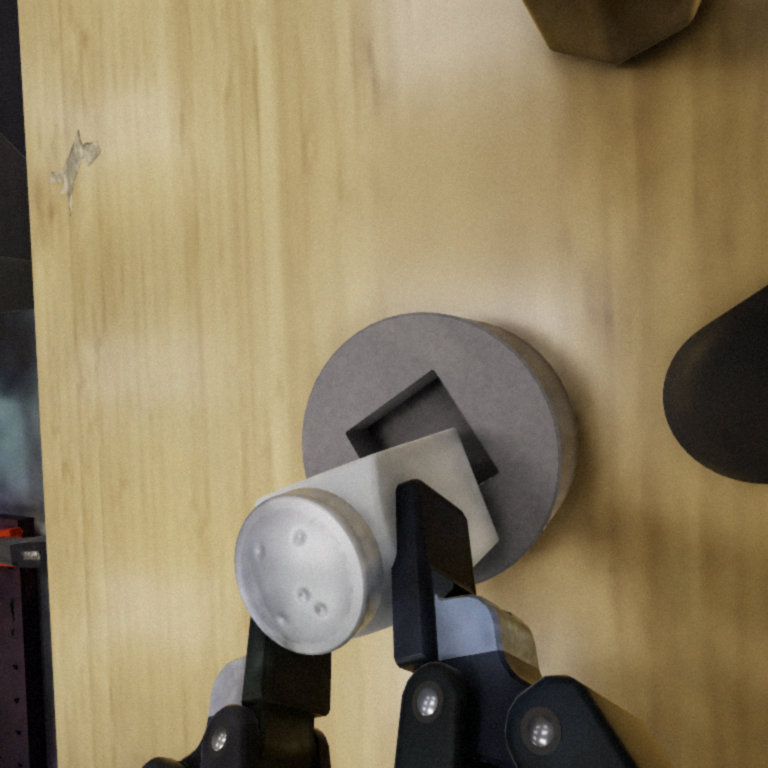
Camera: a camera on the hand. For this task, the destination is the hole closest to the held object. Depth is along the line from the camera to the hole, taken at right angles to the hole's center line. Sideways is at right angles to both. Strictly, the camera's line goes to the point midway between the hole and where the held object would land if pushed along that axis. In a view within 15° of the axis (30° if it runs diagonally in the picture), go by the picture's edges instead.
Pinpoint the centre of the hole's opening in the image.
[417, 451]
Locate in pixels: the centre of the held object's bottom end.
[425, 500]
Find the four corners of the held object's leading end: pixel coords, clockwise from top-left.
[358, 463], [456, 426], [500, 540], [397, 569]
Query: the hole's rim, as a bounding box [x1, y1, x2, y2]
[344, 368, 500, 531]
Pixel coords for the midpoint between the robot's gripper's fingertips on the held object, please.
[361, 520]
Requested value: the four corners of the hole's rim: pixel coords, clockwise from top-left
[344, 432], [433, 368], [500, 473], [402, 531]
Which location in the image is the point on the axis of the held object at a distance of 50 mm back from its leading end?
[336, 551]
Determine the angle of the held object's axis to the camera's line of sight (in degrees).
27°
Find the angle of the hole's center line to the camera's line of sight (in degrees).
24°
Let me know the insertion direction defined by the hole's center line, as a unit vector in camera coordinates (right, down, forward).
[0.43, -0.04, 0.90]
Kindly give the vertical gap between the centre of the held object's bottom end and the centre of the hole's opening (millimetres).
0.4 mm
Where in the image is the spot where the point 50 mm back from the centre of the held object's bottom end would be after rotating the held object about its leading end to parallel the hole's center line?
[341, 550]
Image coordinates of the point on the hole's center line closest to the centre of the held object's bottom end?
[417, 451]
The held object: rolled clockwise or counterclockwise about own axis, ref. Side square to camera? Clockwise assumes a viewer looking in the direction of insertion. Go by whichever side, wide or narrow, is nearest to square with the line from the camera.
Clockwise
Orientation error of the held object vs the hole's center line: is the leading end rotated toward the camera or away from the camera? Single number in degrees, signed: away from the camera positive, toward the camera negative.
-1
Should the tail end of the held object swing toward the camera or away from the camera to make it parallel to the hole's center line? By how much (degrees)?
Toward, 1°
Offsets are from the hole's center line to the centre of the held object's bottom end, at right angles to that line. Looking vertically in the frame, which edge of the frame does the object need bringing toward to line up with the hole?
The top edge
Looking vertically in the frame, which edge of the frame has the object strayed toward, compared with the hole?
The bottom edge
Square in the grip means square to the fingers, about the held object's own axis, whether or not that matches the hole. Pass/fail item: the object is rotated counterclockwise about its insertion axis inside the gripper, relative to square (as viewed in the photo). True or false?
False
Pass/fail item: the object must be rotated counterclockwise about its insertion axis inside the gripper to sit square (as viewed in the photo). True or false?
True
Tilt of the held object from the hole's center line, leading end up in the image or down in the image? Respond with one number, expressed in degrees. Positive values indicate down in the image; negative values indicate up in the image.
0
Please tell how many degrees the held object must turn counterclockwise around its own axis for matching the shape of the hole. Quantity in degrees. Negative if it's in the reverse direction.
12
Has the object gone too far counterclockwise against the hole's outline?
No
